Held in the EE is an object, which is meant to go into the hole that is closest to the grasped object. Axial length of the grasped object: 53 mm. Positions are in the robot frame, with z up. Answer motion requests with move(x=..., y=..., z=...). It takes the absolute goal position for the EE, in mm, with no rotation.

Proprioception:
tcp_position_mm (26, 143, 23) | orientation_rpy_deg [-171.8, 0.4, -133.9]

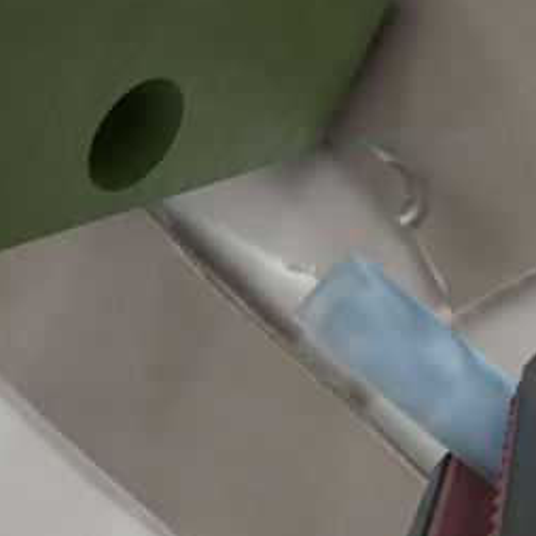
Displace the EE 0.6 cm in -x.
move(x=20, y=143, z=23)
